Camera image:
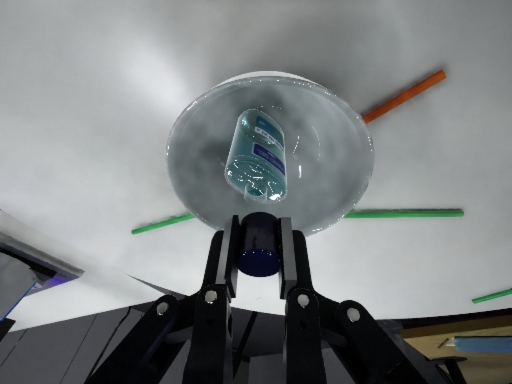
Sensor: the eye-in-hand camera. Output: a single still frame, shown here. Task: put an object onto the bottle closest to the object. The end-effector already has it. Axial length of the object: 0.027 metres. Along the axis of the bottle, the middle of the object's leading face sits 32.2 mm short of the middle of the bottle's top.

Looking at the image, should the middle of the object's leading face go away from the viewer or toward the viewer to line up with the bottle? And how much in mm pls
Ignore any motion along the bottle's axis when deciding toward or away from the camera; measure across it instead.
0 mm
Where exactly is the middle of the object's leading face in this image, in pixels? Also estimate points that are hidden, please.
[260, 225]
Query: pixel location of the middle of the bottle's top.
[256, 188]
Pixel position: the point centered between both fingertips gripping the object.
[260, 227]
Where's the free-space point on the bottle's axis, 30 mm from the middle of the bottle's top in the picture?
[253, 222]
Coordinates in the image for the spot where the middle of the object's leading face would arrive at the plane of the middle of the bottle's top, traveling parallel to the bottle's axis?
[262, 189]
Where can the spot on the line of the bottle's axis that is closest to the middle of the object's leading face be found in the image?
[252, 224]
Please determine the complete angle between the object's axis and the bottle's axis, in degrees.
4°
